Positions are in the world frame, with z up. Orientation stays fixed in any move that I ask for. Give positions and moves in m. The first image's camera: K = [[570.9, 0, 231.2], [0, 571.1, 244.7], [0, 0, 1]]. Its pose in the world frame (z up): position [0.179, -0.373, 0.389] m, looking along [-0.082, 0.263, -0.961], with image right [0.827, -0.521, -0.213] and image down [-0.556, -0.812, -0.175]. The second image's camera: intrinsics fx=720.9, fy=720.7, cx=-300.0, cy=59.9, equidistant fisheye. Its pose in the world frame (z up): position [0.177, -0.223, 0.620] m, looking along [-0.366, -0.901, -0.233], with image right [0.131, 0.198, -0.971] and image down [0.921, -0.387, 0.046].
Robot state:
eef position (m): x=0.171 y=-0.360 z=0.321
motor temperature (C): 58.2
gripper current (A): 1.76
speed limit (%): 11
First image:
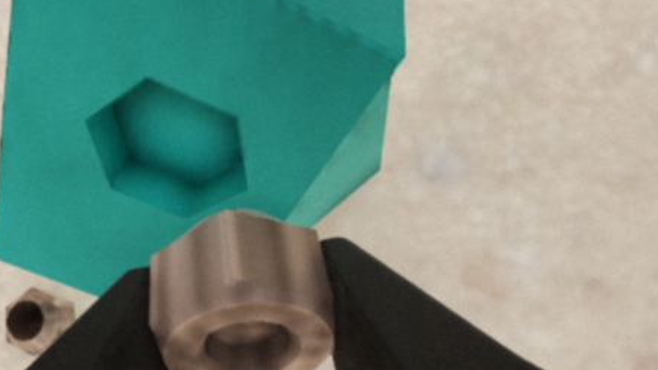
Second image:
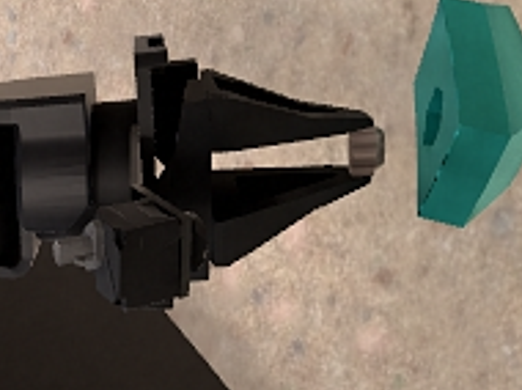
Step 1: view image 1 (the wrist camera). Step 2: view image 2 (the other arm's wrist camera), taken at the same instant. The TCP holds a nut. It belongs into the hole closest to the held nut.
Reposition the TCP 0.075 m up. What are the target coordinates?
x=0.171 y=-0.360 z=0.396
